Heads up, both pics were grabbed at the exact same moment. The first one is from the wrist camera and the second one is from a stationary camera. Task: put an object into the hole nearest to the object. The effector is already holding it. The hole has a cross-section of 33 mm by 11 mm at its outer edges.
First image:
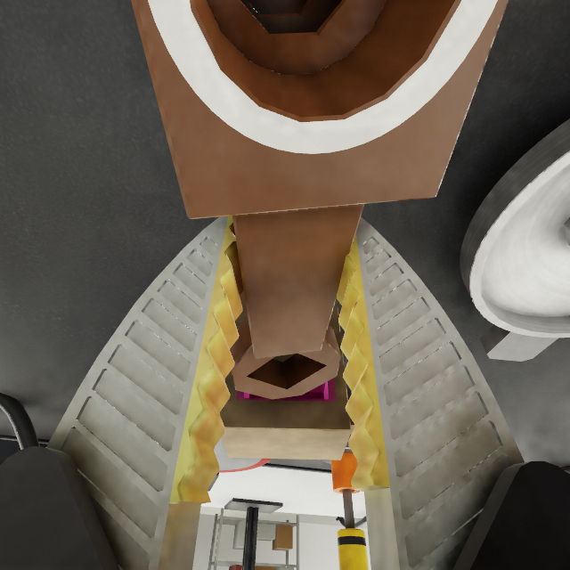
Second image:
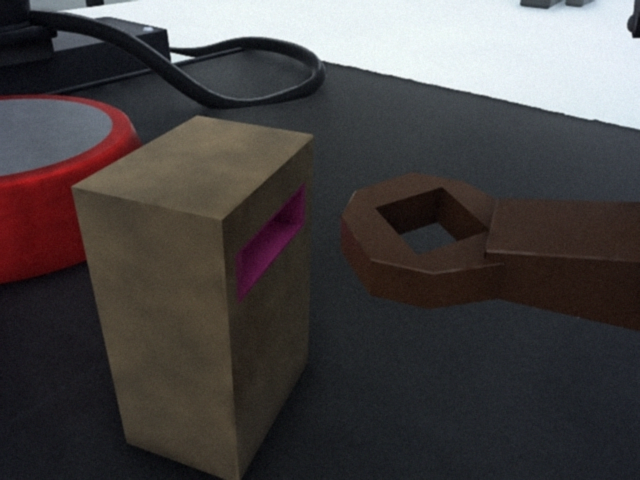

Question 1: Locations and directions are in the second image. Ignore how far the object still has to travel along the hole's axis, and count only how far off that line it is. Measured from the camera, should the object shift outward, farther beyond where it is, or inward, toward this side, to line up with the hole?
Outward

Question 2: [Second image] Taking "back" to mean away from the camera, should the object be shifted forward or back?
back

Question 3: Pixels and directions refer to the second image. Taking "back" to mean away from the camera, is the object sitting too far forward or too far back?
too far forward

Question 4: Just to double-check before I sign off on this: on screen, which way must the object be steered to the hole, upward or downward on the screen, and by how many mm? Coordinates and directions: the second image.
Downward, 7.3 mm

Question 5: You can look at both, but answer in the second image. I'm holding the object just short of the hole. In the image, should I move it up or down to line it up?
down
